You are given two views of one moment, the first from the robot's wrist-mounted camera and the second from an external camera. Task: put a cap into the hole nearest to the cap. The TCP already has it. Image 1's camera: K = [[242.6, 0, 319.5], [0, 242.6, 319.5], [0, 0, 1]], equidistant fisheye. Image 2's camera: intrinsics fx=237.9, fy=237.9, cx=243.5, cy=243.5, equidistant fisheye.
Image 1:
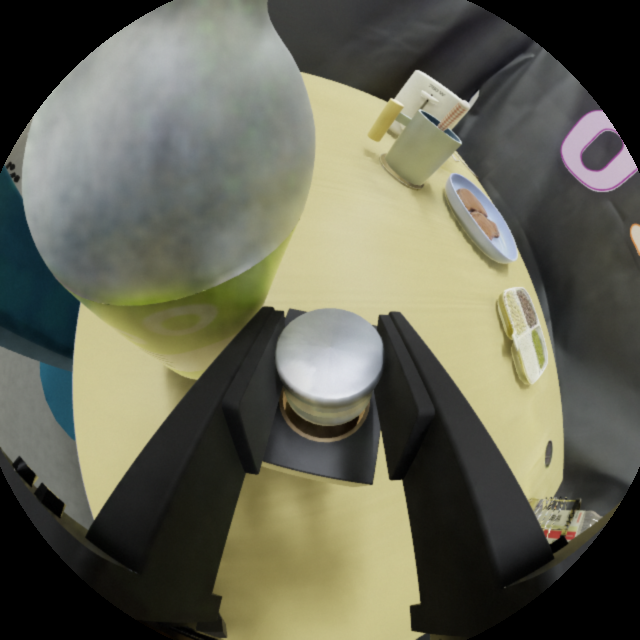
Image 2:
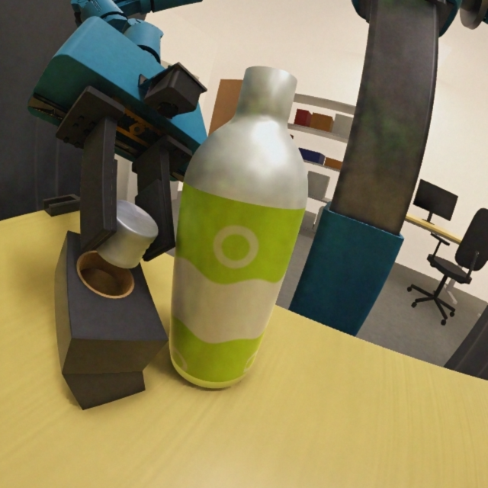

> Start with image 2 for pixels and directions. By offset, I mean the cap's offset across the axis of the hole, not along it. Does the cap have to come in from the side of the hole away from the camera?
Yes

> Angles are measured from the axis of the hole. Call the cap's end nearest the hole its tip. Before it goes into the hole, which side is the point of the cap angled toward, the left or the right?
It's angled toward the left.

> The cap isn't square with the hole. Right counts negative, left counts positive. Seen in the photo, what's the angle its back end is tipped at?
-3°

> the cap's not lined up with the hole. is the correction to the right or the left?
to the right

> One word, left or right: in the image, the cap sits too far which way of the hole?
left

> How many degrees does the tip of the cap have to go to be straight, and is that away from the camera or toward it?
2°, away from the camera
